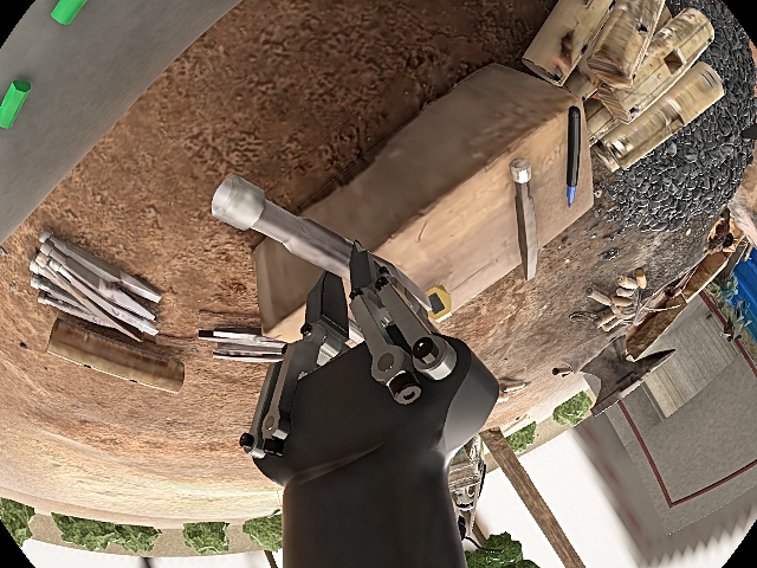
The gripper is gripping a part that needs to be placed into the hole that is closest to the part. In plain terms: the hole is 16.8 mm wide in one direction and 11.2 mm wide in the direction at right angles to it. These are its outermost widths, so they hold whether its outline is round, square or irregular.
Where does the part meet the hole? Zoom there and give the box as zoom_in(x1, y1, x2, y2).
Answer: zoom_in(370, 220, 490, 340)
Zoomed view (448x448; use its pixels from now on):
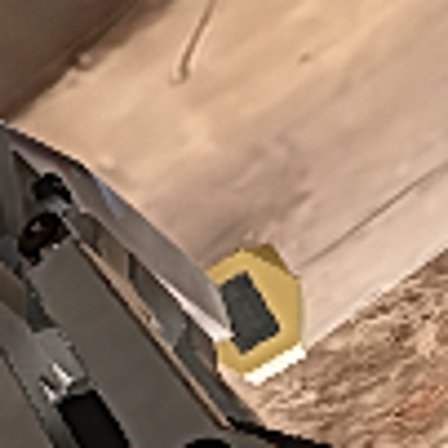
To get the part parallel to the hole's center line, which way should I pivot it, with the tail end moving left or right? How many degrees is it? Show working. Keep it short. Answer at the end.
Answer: Leading end at [217, 313]
20 mm back along its center line: [185, 296]
If it were straight, that would be at [207, 304]
The difference has a component of 22.2 px left
At about 4.28 px/mm, that's 22.2 / 4.28 = 5.2 mm
Its tail end leans asin(5.2 / 20) = 15° that way, so its leading end points right
So: right, 15°
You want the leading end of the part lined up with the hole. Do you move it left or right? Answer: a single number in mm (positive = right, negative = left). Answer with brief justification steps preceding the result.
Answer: Leading end at [217, 313], hole at [243, 312]
Gap along the axis ≈ 24.8 mm
Pushed straight in, it lands at [228, 323]
Its miss has a component of 15.6 px left
Scale that way ≈ 3.69 px/mm
Offset = 15.6 / 3.69 = 4.2 mm
So: 4.2
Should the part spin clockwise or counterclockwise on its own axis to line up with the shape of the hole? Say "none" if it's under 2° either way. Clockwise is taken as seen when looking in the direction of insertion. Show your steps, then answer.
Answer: Across its leading end, its midline runs from [207, 318] to [227, 309]
Matched to the hole, that would run from [208, 319] to [226, 307]
So it's rolled about 9° clockwise
So: counterclockwise
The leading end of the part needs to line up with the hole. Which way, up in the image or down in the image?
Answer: up
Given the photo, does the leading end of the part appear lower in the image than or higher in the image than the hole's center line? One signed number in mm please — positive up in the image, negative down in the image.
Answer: -2.9
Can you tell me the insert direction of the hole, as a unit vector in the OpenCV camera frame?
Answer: [0.27, 0.17, 0.95]
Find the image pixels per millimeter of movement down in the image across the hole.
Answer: 3.7
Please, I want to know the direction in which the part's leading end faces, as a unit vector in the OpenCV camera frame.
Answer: [0.51, 0.26, 0.82]
